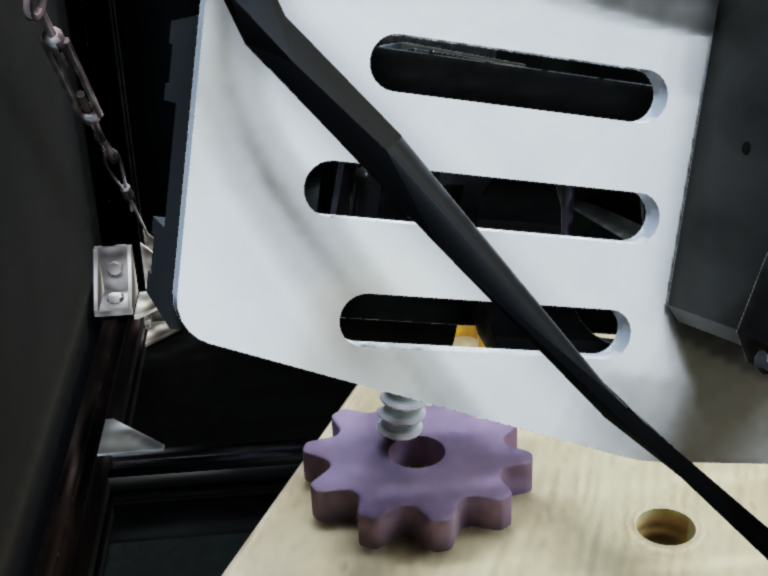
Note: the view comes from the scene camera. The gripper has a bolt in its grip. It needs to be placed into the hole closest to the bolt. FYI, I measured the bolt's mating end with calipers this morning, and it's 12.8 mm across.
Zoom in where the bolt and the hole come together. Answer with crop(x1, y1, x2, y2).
crop(280, 330, 450, 500)
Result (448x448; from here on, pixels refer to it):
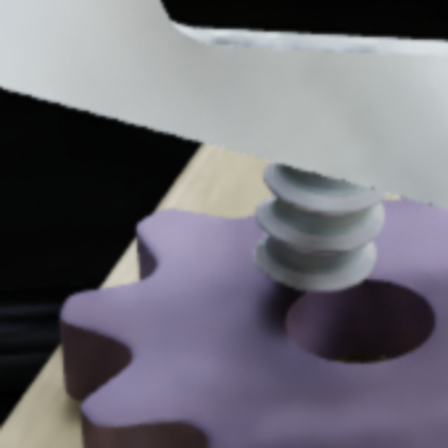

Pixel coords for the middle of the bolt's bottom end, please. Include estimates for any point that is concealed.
(311, 266)

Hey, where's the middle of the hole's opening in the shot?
(360, 319)

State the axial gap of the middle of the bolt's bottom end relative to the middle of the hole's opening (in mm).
3.7 mm

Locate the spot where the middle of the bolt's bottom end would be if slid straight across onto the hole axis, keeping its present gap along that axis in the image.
(359, 284)

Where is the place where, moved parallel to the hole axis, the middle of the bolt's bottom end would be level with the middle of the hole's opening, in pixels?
(313, 301)

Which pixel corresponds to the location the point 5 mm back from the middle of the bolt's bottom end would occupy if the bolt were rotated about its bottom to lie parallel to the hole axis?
(310, 219)

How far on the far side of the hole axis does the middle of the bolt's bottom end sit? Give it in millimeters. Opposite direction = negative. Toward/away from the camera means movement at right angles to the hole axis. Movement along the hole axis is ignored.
3.2

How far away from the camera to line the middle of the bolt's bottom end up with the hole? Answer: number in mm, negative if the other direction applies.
-3.2

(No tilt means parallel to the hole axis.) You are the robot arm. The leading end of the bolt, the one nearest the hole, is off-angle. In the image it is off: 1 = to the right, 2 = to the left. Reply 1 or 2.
2
